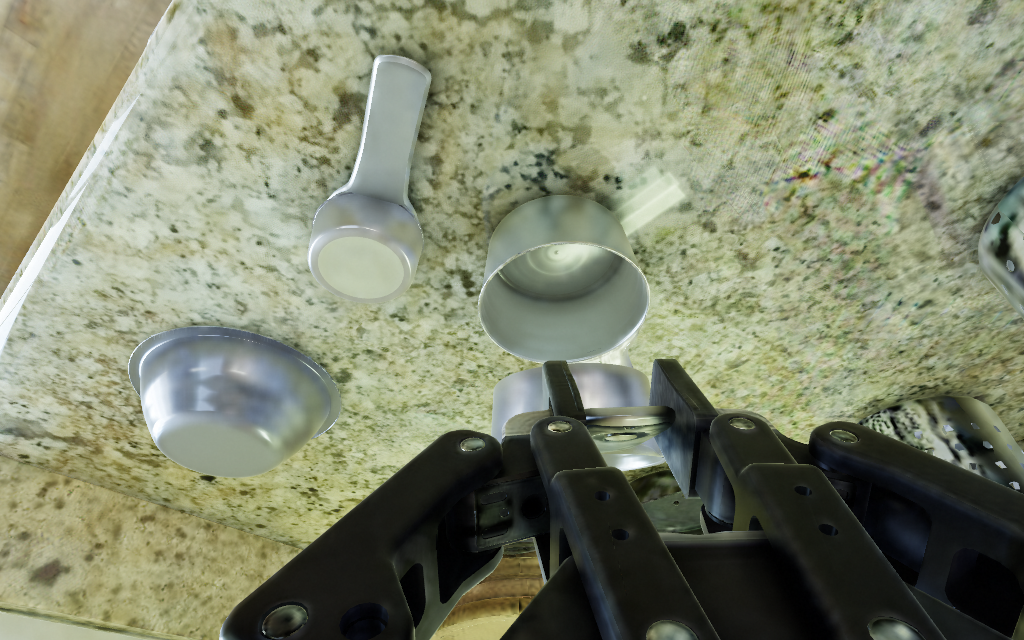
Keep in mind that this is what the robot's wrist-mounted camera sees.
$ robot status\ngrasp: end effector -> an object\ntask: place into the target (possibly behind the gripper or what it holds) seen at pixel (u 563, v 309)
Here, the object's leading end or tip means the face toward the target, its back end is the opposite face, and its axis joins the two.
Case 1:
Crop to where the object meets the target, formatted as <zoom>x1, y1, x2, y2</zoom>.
<zoom>400, 160, 780, 540</zoom>
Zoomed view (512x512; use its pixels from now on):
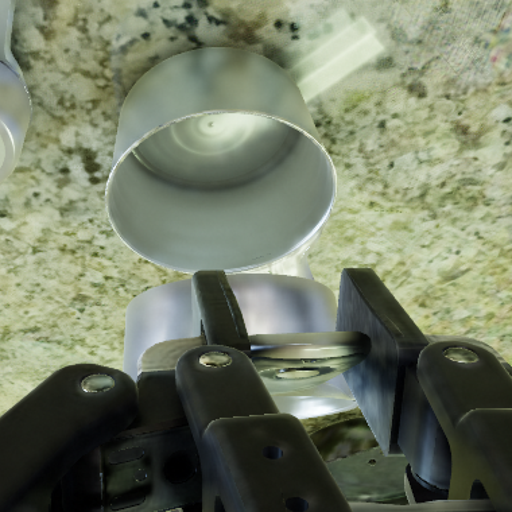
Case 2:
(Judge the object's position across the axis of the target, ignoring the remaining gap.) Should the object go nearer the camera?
No
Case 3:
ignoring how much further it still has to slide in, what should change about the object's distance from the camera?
make it farther
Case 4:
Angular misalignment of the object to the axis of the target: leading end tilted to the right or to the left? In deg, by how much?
right, 2 degrees
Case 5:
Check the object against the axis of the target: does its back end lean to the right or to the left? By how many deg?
left, 2 degrees
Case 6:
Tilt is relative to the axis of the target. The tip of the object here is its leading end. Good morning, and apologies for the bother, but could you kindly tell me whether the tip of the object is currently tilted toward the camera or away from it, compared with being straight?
Toward
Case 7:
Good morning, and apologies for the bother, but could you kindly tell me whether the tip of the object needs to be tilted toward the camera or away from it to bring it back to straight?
Away
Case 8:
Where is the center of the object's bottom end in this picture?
[229, 300]
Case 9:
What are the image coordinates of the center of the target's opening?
[220, 201]
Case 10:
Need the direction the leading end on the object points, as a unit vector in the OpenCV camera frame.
[-0.04, -0.93, 0.35]
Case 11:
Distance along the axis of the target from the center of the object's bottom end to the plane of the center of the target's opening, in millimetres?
53 mm
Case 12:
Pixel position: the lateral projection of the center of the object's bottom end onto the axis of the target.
[234, 317]
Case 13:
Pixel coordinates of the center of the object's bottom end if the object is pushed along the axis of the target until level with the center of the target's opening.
[215, 185]
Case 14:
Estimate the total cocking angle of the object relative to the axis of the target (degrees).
23 degrees
